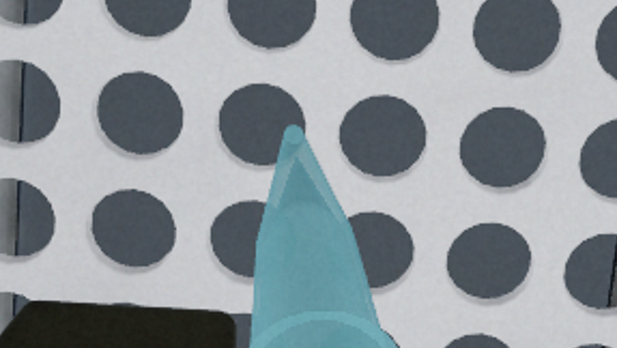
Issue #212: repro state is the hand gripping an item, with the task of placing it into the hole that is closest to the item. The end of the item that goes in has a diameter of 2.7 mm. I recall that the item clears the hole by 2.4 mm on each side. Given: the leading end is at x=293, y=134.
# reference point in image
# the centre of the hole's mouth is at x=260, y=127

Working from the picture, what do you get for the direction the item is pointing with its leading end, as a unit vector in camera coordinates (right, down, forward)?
[-0.10, -0.24, 0.97]
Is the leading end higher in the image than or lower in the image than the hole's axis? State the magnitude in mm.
Higher, 0.9 mm
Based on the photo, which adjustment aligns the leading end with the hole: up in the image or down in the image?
Down
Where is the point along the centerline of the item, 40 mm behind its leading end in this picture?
x=312, y=296
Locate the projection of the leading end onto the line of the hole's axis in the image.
x=255, y=145
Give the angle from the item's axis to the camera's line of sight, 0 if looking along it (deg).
13°
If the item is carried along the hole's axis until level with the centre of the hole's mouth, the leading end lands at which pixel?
x=297, y=117
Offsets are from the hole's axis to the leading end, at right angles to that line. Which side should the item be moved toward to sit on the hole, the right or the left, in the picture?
left
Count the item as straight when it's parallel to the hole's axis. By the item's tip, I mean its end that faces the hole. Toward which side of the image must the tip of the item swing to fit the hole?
Right
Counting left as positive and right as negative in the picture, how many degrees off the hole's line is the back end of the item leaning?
-5°
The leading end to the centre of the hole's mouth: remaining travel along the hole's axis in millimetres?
Can't tell exactly when looking along the axis: about 0 to 13 mm. A side view would settle it.
